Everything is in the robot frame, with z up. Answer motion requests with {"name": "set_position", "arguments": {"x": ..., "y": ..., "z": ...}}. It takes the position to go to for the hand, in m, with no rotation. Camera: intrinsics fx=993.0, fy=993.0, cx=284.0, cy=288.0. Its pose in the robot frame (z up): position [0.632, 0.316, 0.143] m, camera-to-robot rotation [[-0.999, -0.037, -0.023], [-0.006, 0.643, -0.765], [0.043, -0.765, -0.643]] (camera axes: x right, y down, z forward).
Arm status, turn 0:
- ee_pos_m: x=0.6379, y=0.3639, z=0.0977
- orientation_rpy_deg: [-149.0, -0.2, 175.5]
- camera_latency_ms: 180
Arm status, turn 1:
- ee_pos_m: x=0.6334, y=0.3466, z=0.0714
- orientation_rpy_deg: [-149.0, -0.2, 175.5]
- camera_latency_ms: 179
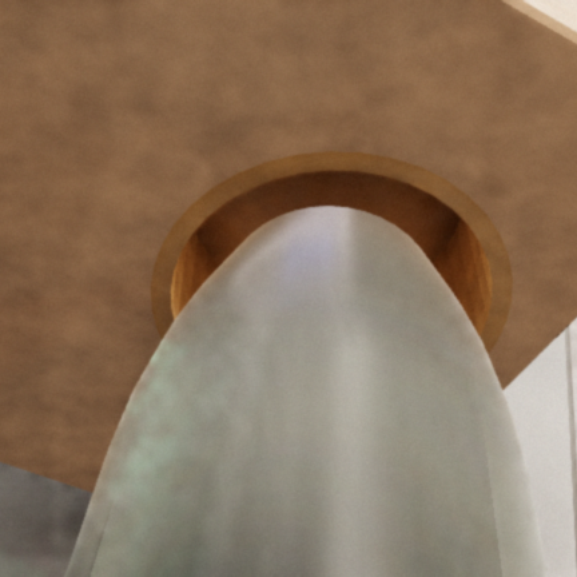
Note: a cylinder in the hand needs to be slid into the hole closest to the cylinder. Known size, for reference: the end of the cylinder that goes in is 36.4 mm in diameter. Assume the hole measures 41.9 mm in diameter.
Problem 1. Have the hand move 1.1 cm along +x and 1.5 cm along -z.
{"name": "set_position", "arguments": {"x": 0.6444, "y": 0.3466, "z": 0.0564}}
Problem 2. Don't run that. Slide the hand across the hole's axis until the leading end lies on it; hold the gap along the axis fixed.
{"name": "set_position", "arguments": {"x": 0.6326, "y": 0.3466, "z": 0.0635}}
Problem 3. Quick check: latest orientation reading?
[-149.0, -0.2, 175.5]
